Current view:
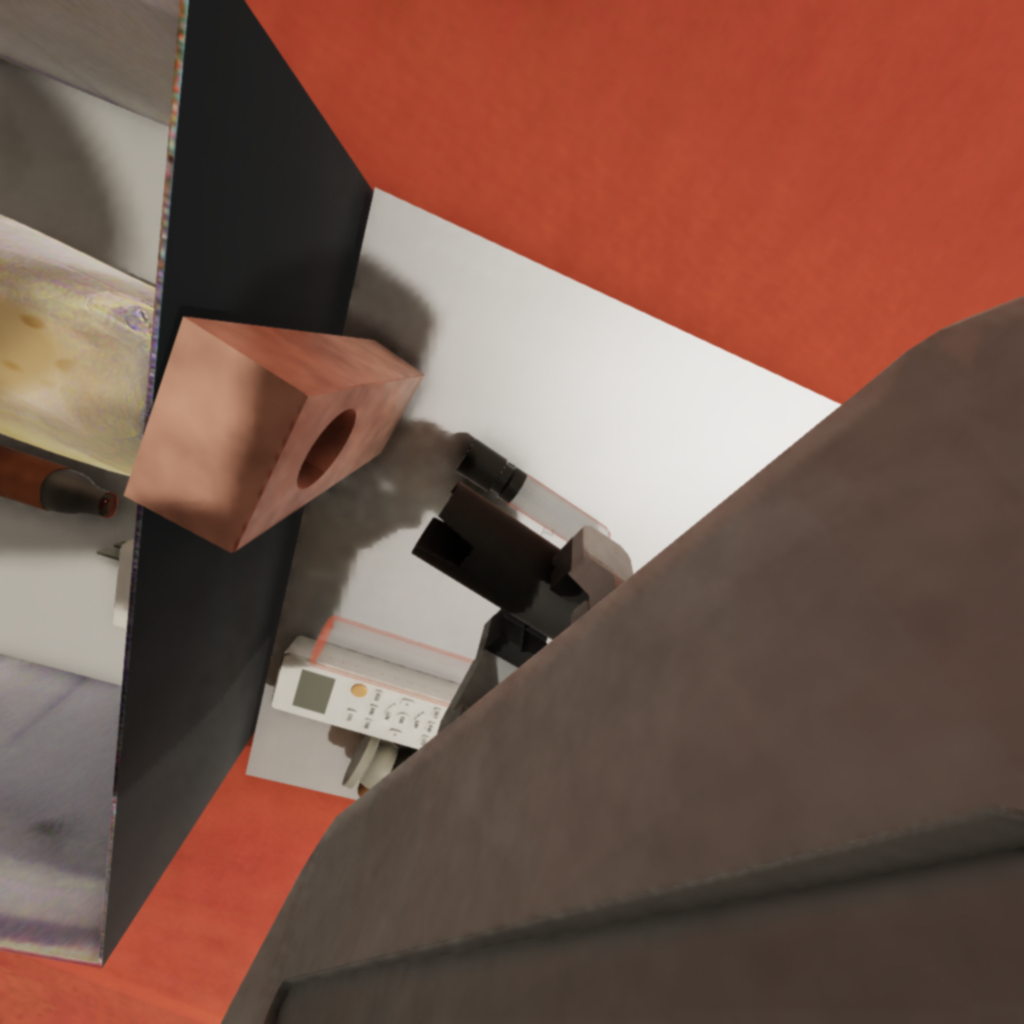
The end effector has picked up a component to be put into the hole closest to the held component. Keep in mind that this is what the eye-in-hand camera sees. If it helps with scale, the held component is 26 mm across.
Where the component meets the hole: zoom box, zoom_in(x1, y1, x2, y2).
zoom_in(200, 290, 650, 740)
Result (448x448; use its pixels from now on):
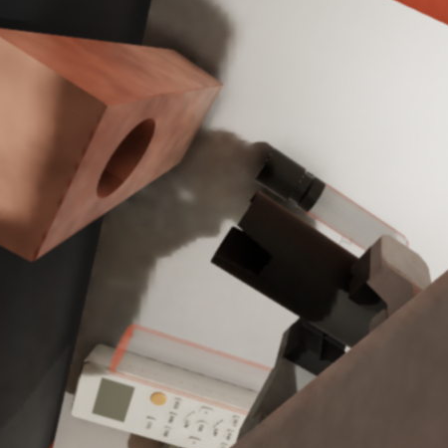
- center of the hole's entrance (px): (127, 158)
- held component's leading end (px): (234, 225)
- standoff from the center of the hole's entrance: 37.1 mm
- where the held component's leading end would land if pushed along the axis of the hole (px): (123, 157)

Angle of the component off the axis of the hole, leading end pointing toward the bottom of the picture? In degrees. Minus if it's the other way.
-1

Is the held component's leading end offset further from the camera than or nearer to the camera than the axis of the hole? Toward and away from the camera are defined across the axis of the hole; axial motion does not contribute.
nearer

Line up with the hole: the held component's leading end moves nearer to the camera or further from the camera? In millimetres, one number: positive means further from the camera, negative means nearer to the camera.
4.2
